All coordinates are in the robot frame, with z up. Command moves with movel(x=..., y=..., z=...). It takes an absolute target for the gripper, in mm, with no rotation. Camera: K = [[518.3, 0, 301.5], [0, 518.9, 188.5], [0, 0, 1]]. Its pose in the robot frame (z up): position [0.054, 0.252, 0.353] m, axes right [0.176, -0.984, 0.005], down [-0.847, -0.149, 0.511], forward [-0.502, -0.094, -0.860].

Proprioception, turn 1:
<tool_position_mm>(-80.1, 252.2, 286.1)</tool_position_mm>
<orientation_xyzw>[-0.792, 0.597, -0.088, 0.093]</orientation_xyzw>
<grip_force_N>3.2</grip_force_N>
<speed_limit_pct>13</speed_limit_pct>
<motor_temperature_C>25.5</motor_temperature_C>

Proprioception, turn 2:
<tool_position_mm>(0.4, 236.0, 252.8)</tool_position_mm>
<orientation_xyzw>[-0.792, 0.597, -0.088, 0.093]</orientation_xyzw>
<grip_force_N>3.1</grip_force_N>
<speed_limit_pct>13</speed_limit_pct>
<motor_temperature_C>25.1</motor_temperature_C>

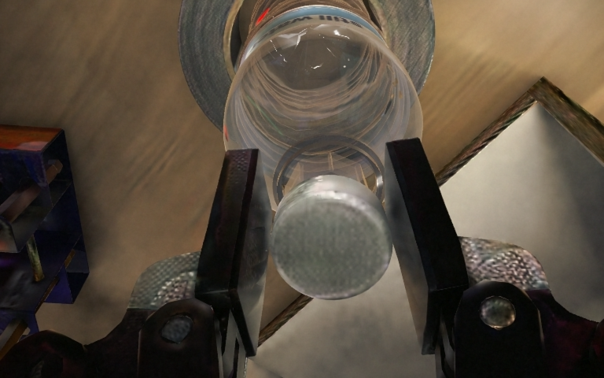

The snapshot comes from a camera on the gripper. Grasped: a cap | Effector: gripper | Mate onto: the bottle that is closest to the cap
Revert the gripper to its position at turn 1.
movel(x=-80.1, y=252.2, z=286.1)

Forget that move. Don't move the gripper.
movel(x=0.4, y=236.0, z=252.8)
